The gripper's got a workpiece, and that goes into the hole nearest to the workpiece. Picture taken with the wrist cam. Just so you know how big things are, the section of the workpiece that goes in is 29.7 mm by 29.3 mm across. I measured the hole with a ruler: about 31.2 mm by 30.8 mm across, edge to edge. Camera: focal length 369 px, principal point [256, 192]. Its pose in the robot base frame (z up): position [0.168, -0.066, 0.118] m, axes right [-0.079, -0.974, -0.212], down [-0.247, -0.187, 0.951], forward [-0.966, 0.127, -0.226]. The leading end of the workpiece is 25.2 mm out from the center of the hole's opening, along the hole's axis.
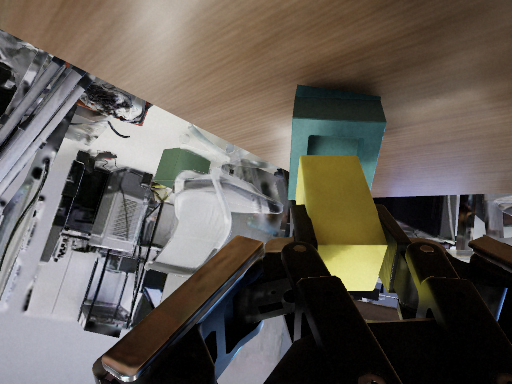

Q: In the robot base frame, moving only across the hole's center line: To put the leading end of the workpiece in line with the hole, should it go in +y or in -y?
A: -y
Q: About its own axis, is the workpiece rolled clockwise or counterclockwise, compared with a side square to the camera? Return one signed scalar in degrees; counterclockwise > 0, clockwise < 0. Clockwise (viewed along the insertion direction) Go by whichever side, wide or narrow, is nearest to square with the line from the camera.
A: -17
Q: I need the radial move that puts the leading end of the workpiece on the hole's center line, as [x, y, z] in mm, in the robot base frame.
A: [-4.0, -5.6, 2.4]
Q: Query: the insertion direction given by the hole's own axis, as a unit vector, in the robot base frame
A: [-0.59, 0.09, -0.80]
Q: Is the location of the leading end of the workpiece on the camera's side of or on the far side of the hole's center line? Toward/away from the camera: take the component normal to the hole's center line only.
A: Camera's side
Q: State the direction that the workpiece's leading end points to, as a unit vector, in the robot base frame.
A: [-0.58, 0.21, -0.79]
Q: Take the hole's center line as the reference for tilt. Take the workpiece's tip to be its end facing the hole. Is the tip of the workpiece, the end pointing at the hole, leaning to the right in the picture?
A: No
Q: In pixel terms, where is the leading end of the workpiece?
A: [325, 178]
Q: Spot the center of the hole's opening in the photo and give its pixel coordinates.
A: [333, 159]
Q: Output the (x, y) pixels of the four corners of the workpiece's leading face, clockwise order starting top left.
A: [299, 154], [358, 155], [348, 199], [295, 199]
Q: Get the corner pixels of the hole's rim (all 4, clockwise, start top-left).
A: [308, 134], [365, 138], [355, 182], [304, 179]
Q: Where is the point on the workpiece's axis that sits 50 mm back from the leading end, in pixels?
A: [342, 252]
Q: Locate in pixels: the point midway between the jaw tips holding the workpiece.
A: [335, 223]
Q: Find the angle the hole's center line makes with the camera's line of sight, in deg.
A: 34°
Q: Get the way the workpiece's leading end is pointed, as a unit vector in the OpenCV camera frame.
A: [0.00, -0.65, 0.76]
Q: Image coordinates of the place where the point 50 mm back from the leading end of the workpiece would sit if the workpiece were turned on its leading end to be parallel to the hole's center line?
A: [326, 250]
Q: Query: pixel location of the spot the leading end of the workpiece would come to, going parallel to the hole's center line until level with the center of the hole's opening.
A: [324, 151]
